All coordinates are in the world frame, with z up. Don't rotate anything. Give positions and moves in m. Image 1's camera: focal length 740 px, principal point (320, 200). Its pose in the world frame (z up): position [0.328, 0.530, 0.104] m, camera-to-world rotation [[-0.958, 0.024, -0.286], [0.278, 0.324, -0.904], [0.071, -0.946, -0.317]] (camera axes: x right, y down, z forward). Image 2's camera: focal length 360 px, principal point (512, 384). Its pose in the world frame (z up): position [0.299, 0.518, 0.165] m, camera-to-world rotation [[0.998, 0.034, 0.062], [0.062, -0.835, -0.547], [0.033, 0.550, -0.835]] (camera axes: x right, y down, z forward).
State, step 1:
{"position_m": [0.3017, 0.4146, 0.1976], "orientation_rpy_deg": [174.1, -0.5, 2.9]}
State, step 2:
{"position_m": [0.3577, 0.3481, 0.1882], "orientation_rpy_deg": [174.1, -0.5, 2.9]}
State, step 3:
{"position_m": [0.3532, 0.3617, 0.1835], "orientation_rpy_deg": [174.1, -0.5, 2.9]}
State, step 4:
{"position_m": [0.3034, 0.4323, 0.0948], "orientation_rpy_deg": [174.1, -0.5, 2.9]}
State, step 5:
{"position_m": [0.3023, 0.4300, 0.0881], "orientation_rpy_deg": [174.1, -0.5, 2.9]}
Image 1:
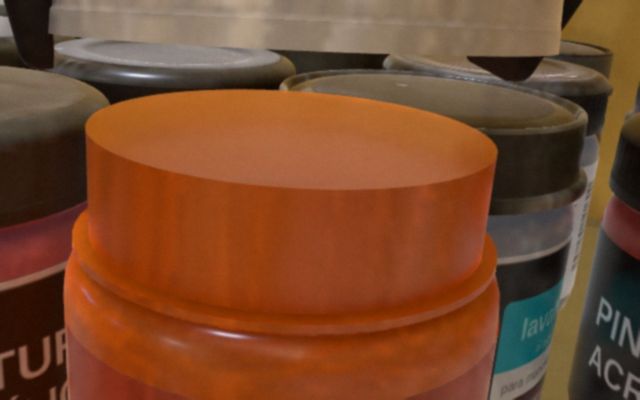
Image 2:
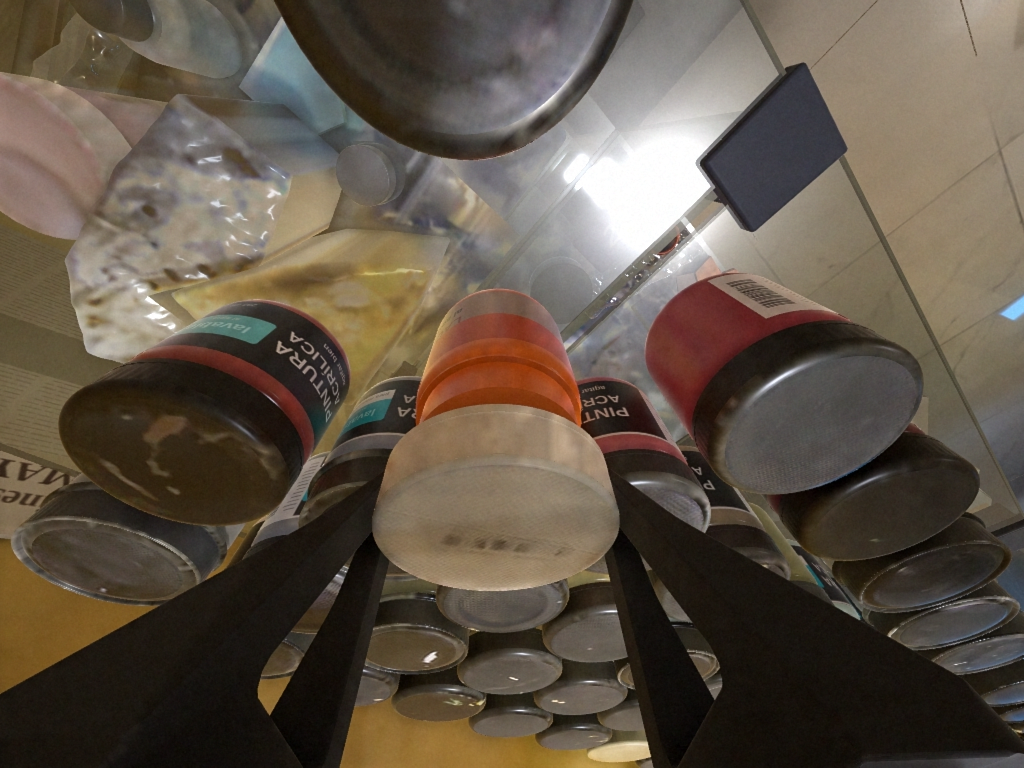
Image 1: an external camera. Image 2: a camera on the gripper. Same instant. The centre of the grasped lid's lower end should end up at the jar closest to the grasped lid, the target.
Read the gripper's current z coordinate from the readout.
0.0881 m
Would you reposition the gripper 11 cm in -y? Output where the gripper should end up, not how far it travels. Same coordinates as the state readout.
[0.3023, 0.3200, 0.0881]
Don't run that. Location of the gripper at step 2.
[0.3577, 0.3481, 0.1882]
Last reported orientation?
[174.1, -0.5, 2.9]
